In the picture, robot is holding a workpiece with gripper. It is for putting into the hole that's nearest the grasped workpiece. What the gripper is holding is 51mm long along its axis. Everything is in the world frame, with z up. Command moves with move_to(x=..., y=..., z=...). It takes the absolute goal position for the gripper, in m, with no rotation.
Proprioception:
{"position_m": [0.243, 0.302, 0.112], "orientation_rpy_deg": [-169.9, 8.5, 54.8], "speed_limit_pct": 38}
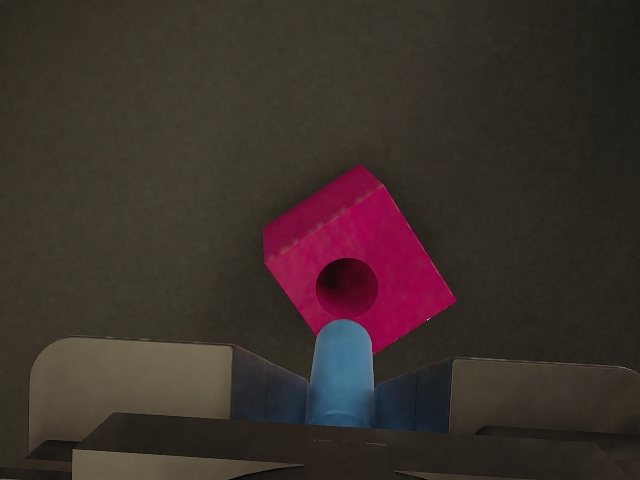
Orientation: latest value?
[-169.9, 8.5, 54.8]
